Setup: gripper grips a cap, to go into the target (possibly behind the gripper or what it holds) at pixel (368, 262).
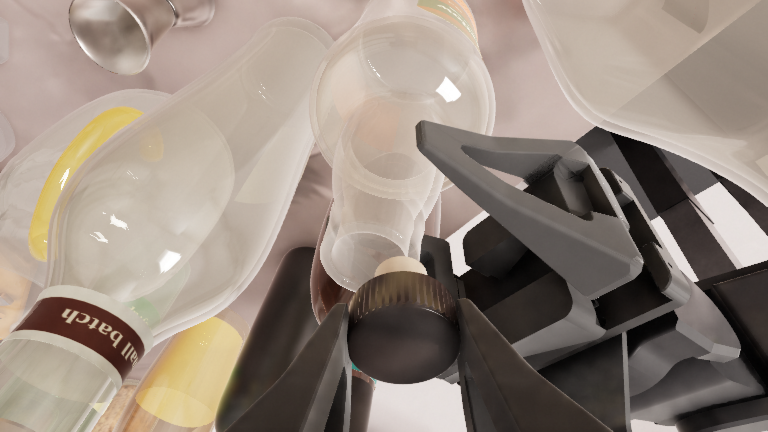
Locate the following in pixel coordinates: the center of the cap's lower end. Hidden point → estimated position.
(400, 275)

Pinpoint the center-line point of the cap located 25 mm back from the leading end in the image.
(403, 341)

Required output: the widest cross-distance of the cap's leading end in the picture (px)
52 px

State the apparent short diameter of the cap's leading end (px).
41 px

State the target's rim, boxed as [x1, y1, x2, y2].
[330, 233, 406, 288]

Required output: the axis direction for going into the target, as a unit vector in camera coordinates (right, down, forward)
[0.12, -0.62, 0.77]

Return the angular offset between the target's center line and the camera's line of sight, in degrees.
45.9 deg

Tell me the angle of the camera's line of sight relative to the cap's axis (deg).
39.4 deg

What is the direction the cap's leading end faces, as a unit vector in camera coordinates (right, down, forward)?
[0.01, -0.52, 0.85]

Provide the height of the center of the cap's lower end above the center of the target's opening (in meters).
0.0027 m

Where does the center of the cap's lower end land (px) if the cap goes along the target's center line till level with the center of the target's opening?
(401, 268)

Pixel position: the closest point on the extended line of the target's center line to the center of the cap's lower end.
(367, 269)

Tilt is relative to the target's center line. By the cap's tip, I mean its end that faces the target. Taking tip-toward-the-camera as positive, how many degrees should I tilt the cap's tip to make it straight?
8.2 degrees

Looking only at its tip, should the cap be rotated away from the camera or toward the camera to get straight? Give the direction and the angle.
Toward the camera, 8.2°

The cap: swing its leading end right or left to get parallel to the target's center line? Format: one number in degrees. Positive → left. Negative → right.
-5.8

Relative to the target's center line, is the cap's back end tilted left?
no

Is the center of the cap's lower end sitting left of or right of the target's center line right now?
right

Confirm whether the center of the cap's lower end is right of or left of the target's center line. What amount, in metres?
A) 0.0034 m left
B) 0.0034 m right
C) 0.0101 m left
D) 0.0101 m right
D

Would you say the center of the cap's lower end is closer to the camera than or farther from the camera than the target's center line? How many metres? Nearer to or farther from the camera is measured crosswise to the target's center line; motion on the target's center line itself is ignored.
farther, 0.0001 m

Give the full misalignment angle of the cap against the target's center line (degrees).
10.0 deg
